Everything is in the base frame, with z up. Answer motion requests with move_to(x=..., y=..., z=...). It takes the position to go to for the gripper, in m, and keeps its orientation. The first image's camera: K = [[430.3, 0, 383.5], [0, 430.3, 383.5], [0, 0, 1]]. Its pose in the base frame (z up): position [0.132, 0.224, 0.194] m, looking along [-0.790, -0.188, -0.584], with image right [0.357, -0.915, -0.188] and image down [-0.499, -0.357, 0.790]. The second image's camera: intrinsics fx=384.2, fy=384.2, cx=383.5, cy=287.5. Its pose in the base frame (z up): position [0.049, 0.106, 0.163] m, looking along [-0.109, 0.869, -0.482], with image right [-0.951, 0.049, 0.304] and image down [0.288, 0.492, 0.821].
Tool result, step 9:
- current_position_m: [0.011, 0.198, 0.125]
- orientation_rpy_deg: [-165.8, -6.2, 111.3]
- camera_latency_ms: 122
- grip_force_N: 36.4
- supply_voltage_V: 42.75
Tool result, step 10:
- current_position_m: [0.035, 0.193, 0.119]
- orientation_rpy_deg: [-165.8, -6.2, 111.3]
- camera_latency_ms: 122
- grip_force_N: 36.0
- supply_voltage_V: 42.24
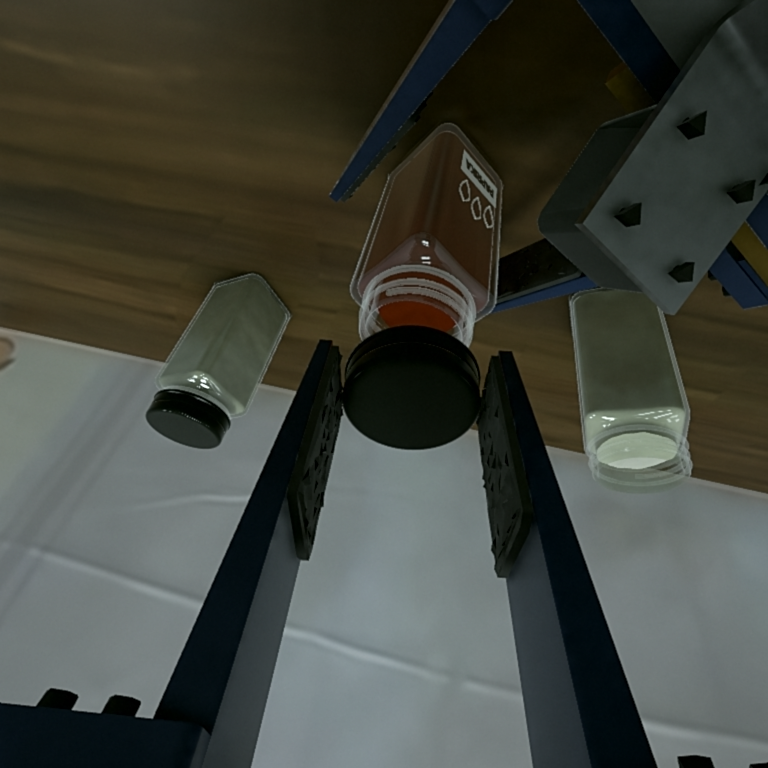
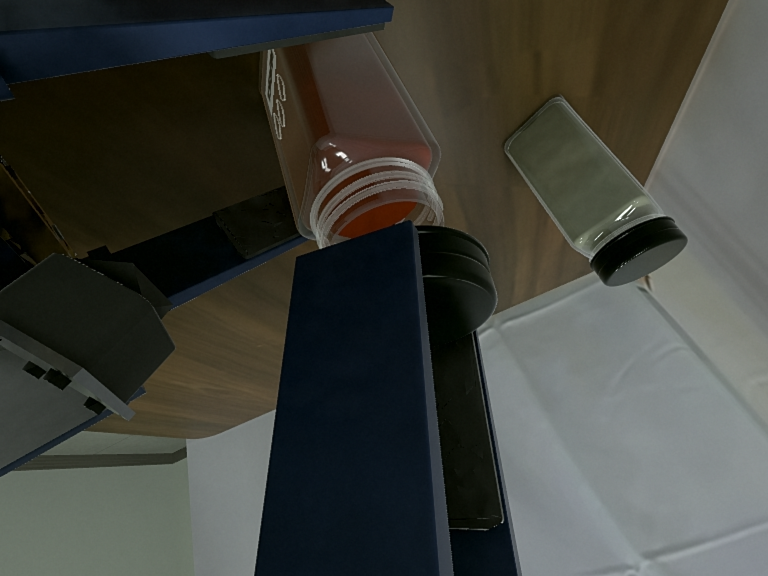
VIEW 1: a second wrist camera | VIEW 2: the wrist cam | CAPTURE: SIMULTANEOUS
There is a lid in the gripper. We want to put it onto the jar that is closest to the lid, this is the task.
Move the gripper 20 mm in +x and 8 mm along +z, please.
move_to(x=0.055, y=0.193, z=0.127)
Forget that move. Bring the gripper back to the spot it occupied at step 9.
move_to(x=0.011, y=0.198, z=0.125)
